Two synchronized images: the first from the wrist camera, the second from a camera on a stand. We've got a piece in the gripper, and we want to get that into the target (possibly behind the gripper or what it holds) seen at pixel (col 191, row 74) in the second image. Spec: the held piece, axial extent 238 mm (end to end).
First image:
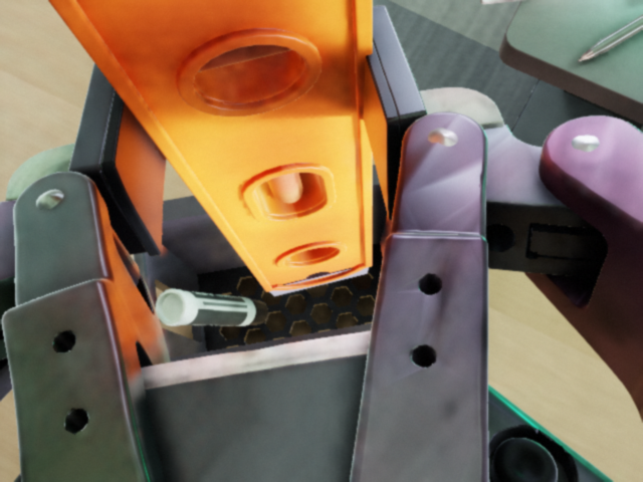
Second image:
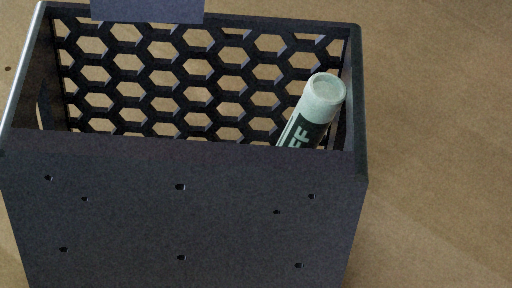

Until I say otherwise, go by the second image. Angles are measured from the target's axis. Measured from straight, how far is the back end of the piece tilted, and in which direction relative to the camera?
1.6°, toward the camera
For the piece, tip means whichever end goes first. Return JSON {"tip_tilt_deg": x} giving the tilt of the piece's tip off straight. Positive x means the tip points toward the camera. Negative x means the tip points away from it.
{"tip_tilt_deg": -1.6}
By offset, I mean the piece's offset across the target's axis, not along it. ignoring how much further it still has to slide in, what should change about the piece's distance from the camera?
make it closer
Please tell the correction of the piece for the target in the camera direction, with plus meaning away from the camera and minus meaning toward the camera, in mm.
-12.6 mm
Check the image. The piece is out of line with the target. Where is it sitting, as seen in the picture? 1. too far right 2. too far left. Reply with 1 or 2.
2
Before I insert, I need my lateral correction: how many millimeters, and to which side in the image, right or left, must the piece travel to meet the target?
16.2 mm, right
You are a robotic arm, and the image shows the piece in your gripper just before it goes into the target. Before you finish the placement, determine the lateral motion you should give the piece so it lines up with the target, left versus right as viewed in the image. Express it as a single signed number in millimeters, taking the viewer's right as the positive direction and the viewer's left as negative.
+16.2 mm
